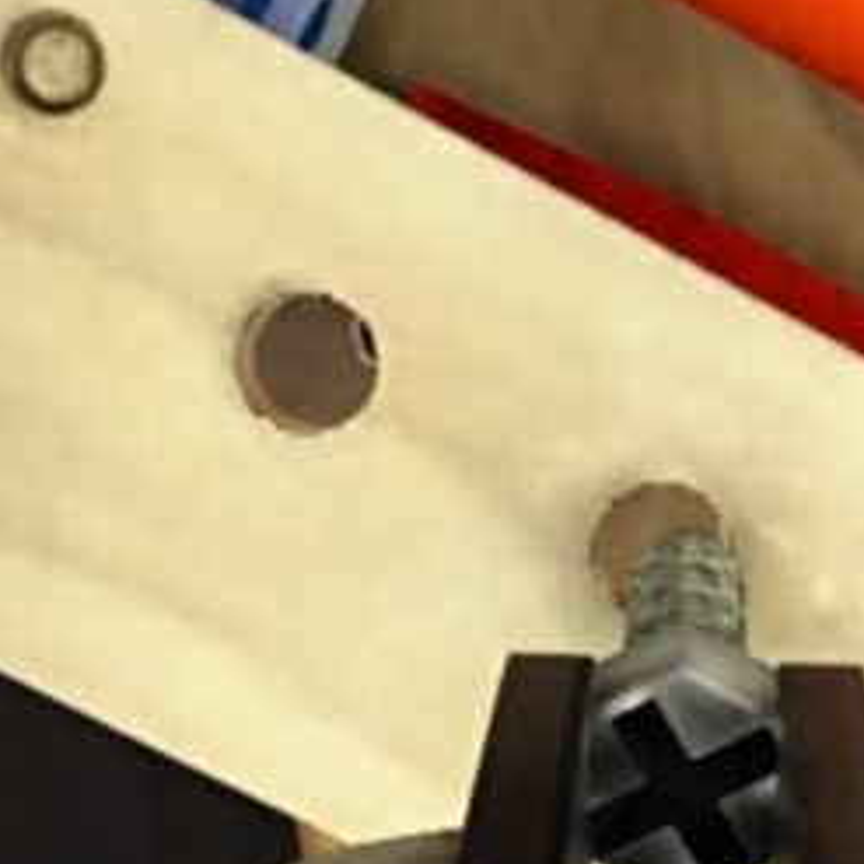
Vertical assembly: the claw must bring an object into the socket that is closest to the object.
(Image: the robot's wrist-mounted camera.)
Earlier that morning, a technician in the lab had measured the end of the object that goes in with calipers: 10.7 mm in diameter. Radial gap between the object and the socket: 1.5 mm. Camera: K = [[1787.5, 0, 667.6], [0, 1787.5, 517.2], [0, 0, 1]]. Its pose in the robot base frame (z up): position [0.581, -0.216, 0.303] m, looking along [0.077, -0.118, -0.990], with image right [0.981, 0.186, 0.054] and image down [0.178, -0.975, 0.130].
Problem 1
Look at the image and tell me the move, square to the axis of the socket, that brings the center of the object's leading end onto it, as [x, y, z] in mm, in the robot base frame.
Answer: [-2.4, -0.4, 0.0]
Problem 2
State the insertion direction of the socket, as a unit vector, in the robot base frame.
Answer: [0.00, 0.00, -1.00]
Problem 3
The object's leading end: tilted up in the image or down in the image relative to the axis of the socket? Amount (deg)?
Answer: up, 11°
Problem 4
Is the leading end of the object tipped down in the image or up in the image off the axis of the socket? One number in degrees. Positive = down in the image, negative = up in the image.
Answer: -11
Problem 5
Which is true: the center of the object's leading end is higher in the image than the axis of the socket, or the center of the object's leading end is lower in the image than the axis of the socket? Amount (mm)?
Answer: lower, 0.1 mm
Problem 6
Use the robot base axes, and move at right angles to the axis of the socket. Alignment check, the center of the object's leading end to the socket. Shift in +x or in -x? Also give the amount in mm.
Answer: -x, 2.4 mm
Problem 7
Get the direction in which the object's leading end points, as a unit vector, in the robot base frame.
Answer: [0.03, 0.20, -0.98]
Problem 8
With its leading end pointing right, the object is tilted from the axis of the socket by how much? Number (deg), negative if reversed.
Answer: 4
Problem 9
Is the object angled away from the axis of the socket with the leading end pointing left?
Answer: no
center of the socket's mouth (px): [662, 551]
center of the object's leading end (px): [687, 556]
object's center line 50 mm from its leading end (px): [682, 784]
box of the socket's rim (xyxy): [594, 484, 729, 618]
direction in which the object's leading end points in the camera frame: [0.02, -0.32, 0.95]
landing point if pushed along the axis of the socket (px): [685, 552]
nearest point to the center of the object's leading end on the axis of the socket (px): [663, 556]
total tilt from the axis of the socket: 12°
